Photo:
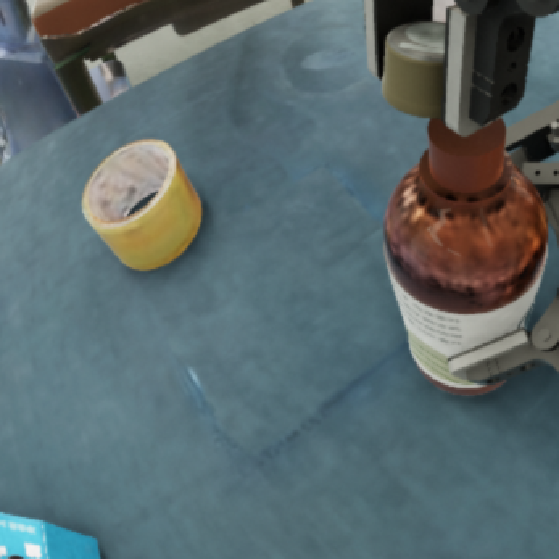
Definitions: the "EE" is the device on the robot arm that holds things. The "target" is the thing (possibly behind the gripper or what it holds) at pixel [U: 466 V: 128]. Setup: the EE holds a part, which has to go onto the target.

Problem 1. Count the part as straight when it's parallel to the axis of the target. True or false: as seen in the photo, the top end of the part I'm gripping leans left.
False

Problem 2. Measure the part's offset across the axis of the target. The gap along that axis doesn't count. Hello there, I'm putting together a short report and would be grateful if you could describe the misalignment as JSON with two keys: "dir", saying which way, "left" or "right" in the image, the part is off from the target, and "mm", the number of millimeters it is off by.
{"dir": "left", "mm": 11}

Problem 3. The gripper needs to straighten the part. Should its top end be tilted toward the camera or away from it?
toward

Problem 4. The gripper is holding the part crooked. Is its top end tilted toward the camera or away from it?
away

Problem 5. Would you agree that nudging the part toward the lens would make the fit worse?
No
